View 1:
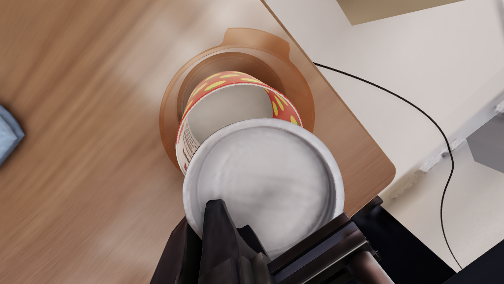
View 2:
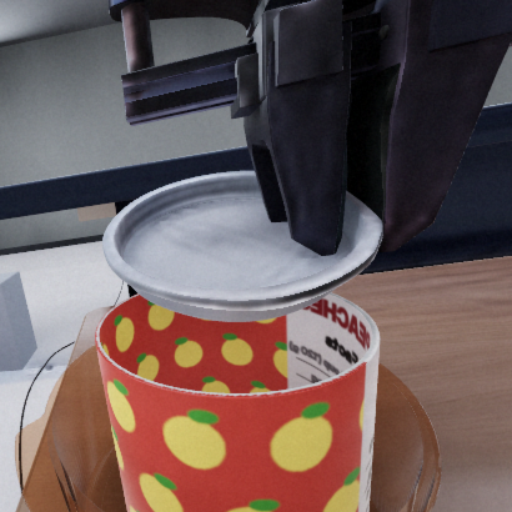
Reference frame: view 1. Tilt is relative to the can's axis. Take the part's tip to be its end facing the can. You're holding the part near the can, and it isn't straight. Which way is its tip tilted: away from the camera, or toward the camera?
away
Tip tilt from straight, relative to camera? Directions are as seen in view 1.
19° away from the camera.
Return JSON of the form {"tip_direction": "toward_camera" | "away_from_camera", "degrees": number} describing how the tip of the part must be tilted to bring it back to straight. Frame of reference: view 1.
{"tip_direction": "toward_camera", "degrees": 19}
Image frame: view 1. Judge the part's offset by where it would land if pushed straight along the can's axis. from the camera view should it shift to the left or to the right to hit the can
to the left
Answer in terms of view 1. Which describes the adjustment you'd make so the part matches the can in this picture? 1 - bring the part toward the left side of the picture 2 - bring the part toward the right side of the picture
1
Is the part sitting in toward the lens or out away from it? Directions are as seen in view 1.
out
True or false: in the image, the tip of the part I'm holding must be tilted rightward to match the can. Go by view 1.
False
